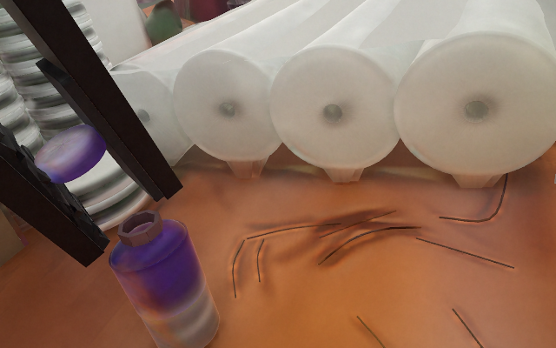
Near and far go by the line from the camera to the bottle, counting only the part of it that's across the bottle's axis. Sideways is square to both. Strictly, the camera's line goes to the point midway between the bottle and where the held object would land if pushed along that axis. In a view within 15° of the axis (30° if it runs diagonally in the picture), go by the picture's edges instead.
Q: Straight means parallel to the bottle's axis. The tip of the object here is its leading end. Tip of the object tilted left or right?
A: Right
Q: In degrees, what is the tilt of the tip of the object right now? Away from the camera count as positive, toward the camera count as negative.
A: +9°
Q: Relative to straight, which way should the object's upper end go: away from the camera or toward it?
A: Its upper end should go away from the camera.
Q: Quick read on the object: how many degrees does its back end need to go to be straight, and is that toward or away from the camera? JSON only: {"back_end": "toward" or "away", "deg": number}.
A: {"back_end": "away", "deg": 9}
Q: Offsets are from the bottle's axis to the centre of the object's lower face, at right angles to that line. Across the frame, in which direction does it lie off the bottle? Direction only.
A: left
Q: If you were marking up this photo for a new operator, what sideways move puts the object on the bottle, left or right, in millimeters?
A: Right, 7.1 mm
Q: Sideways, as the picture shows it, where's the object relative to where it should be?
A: Too far left
